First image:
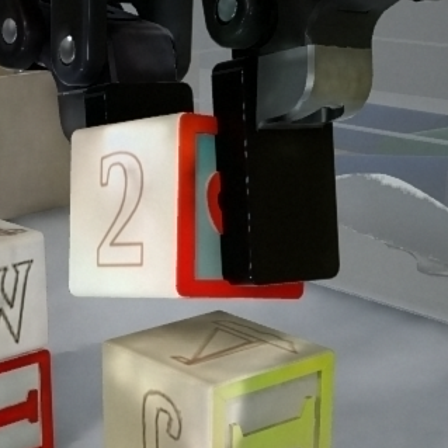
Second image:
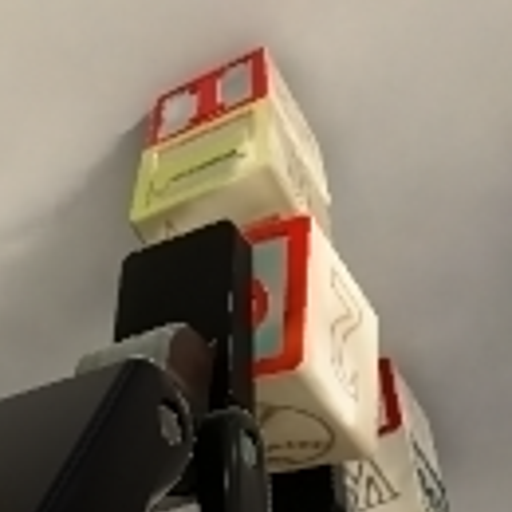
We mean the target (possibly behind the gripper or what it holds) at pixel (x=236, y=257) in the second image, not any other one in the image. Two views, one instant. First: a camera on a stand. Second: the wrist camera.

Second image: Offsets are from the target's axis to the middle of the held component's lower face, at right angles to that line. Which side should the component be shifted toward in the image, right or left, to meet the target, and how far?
Left, 6.1 mm
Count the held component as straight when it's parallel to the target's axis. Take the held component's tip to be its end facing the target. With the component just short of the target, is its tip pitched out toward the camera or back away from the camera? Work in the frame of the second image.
Out toward the camera
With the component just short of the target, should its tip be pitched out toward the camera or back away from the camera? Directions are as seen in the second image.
Back away from the camera
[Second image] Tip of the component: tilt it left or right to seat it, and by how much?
Left by 6°
